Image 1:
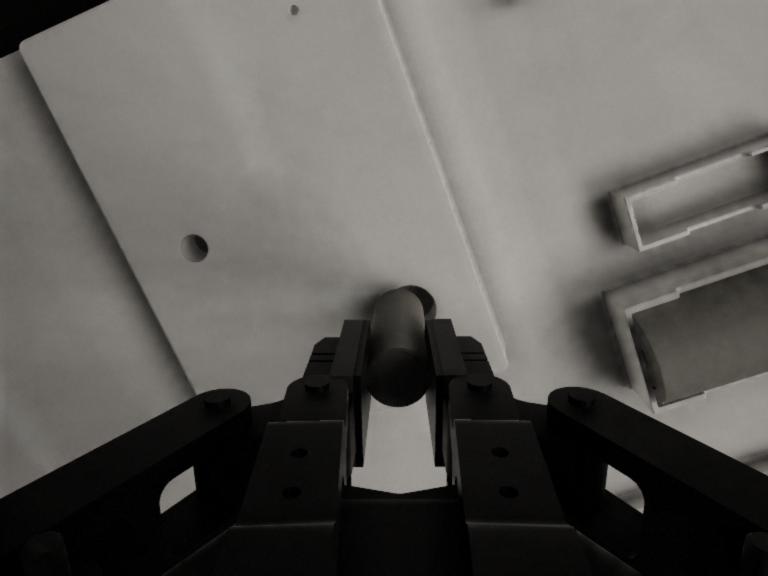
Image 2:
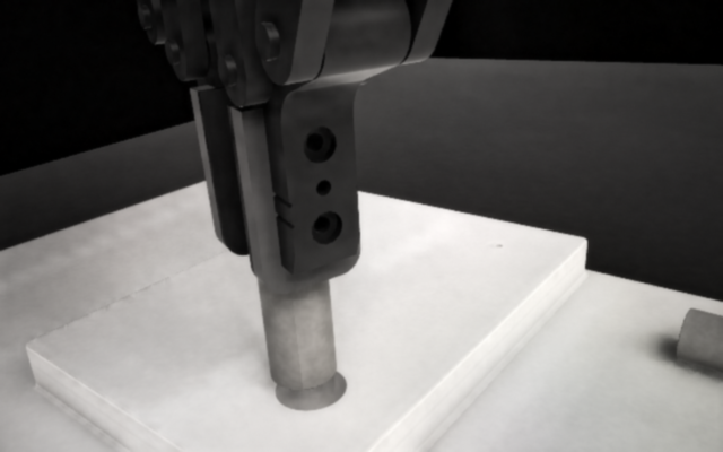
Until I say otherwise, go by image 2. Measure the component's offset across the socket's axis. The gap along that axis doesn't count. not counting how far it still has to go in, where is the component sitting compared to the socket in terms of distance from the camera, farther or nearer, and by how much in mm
farther, 3.6 mm
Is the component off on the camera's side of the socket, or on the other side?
the other side
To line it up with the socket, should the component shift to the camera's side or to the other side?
the camera's side
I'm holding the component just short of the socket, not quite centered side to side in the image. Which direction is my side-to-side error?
Leftward.
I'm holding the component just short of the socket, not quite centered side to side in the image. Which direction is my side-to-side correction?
Rightward.
